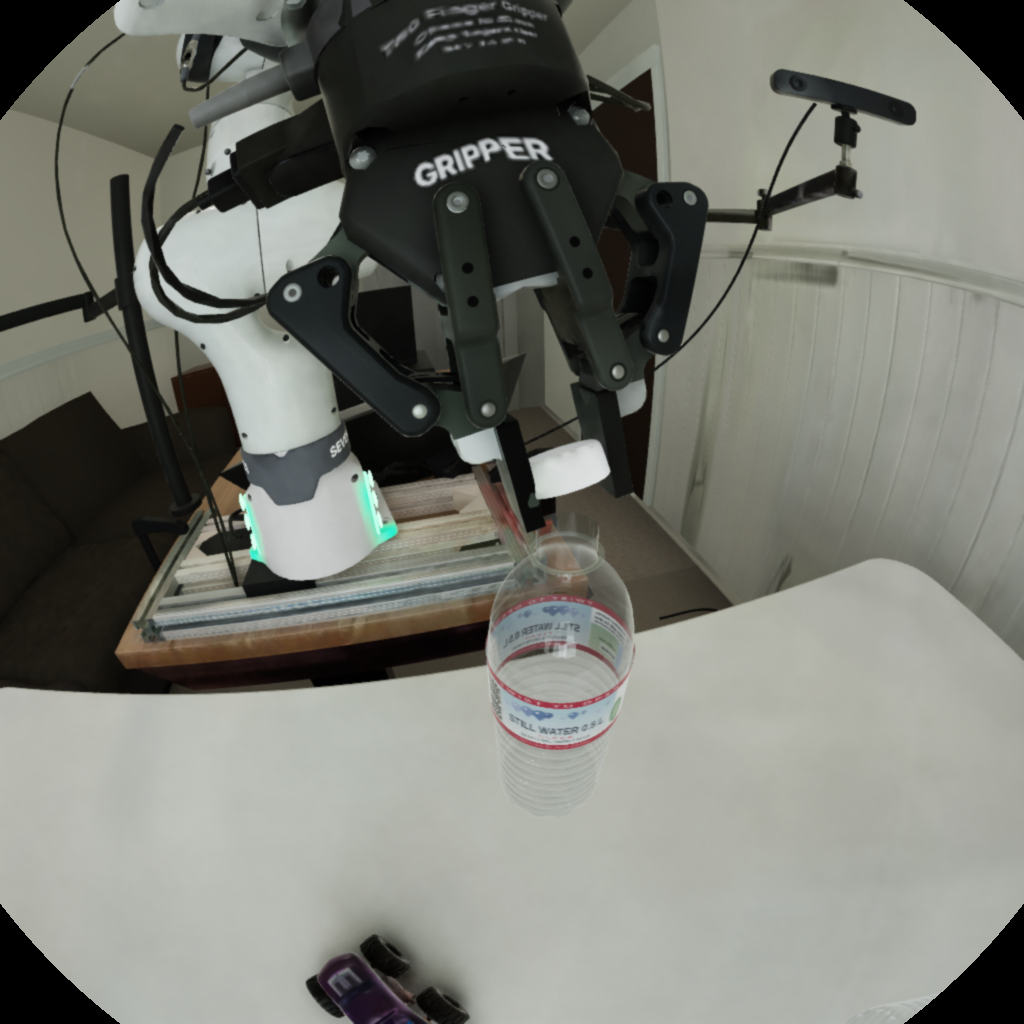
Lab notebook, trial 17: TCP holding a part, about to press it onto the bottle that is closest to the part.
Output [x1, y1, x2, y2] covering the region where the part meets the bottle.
[530, 430, 670, 570]
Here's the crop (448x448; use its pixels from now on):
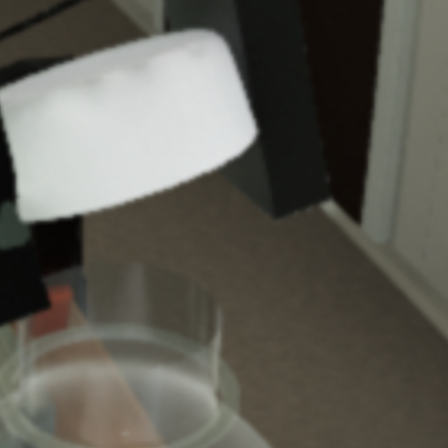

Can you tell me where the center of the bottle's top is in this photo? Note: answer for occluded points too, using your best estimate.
(120, 312)

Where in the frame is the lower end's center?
(126, 173)

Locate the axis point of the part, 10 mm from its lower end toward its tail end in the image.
(97, 82)

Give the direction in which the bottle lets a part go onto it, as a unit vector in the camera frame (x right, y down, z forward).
[0.03, 0.87, 0.49]

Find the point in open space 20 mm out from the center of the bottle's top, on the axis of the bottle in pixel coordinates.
(125, 146)

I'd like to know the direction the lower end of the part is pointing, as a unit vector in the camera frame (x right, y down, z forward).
[0.32, 0.93, 0.20]

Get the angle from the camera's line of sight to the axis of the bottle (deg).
58 degrees

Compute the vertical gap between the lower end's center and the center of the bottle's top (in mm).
17.1 mm

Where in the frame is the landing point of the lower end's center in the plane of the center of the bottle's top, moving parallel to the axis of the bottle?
(122, 314)

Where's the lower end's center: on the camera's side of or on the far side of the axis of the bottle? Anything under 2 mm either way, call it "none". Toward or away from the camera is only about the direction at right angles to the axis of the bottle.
none

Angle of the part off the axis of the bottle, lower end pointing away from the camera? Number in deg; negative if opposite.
-15

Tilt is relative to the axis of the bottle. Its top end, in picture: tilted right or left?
left

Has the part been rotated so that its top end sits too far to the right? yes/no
no
